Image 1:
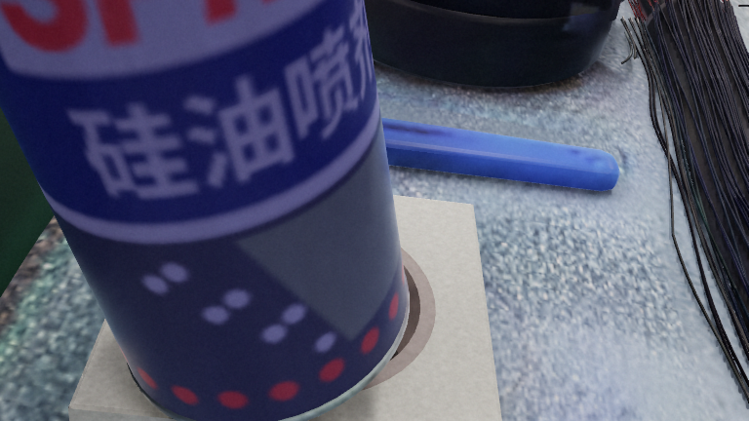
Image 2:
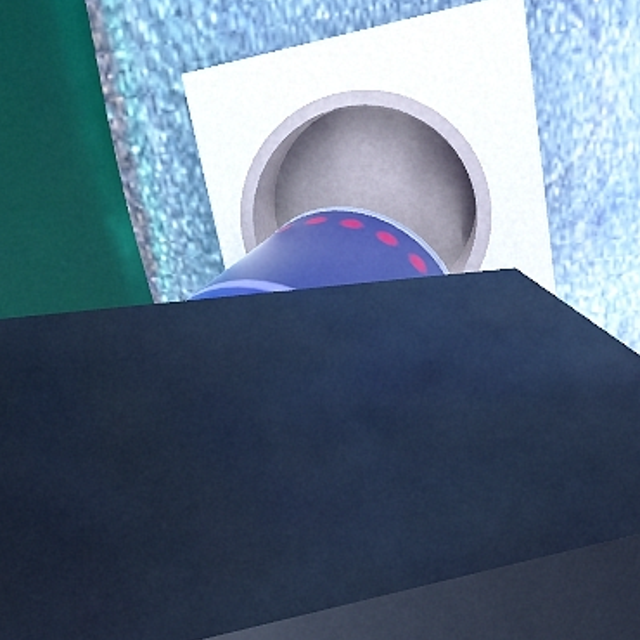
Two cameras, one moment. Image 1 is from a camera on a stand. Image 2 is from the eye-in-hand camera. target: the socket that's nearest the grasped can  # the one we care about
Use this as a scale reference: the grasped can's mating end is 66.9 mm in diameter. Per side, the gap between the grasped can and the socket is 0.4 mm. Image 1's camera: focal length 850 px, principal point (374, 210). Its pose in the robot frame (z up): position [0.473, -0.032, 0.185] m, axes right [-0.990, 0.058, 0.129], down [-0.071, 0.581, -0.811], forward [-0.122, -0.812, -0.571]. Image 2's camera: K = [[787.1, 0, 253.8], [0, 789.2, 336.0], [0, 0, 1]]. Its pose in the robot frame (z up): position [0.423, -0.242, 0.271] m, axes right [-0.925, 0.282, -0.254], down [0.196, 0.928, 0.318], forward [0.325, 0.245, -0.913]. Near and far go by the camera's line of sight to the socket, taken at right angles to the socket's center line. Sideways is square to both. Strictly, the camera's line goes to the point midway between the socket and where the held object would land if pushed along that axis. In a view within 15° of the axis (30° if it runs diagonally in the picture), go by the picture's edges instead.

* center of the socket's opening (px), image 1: (295, 291)
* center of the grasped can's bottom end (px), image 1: (268, 314)
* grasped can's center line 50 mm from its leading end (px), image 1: (216, 144)
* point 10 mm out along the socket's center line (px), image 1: (298, 262)
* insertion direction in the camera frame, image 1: [-0.13, 0.81, 0.57]
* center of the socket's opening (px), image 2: (360, 221)
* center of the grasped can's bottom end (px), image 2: (352, 314)
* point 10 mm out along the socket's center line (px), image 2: (356, 227)
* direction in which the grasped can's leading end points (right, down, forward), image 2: [0.46, -0.43, 0.78]
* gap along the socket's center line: 13.6 mm
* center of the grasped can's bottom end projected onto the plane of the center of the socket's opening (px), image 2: (358, 301)
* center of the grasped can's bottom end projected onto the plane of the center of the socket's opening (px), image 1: (265, 355)
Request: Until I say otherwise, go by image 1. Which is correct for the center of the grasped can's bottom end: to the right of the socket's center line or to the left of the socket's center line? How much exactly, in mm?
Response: left, 6.3 mm
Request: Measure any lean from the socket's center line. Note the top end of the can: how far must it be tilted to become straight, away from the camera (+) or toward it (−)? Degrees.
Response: 5°
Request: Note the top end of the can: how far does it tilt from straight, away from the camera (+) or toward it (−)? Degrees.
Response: -5°
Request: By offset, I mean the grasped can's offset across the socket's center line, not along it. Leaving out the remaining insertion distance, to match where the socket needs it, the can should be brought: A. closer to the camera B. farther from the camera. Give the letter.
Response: B
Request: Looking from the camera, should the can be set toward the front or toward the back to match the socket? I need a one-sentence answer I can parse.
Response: It should be set toward the back.
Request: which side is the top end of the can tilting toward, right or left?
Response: left
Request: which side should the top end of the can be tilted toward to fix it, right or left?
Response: right
